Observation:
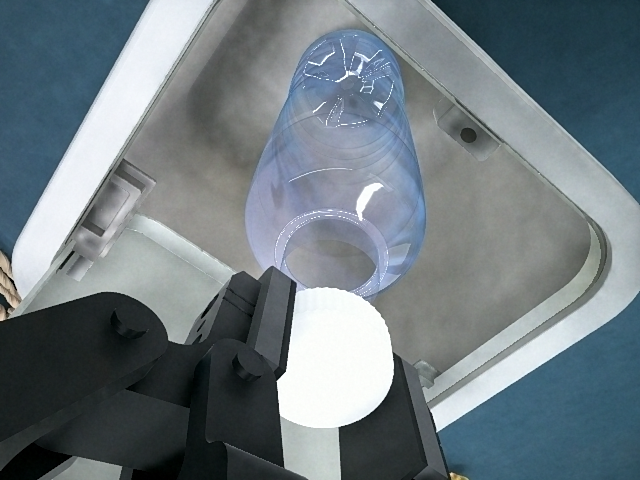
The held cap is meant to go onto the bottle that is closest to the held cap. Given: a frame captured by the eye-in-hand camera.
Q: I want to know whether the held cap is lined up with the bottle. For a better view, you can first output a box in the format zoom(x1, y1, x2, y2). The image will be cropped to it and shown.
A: zoom(190, 140, 510, 460)
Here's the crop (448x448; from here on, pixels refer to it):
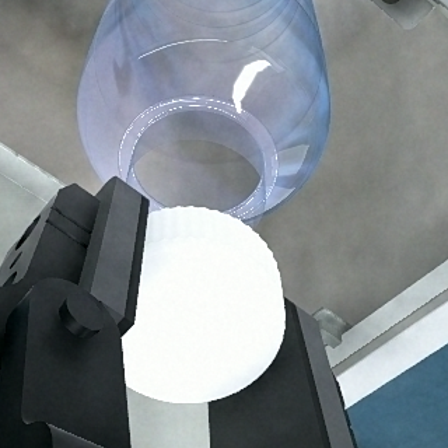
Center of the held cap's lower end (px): [186, 288]
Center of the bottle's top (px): [197, 167]
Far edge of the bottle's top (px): [191, 230]
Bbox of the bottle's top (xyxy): [117, 97, 278, 230]
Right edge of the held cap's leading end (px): [279, 294]
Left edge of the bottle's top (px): [116, 160]
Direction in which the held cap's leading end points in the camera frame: [0.01, -0.38, 0.93]
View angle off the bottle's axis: 35.0°
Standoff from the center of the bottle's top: 23.9 mm
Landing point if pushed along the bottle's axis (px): [194, 202]
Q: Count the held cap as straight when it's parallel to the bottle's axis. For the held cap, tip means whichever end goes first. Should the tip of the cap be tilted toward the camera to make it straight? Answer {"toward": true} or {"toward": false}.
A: {"toward": true}
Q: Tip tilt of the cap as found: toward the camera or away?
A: As found, the tip is tilted 10.9° away from the camera.
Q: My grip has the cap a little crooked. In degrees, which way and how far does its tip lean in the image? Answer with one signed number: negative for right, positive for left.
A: 2.8°
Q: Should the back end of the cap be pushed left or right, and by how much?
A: Left, 2.8°
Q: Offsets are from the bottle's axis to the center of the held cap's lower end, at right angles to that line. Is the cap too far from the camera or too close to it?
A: Too far from the camera, by 8.4 mm.
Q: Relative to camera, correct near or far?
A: Near
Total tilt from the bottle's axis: 11.2°
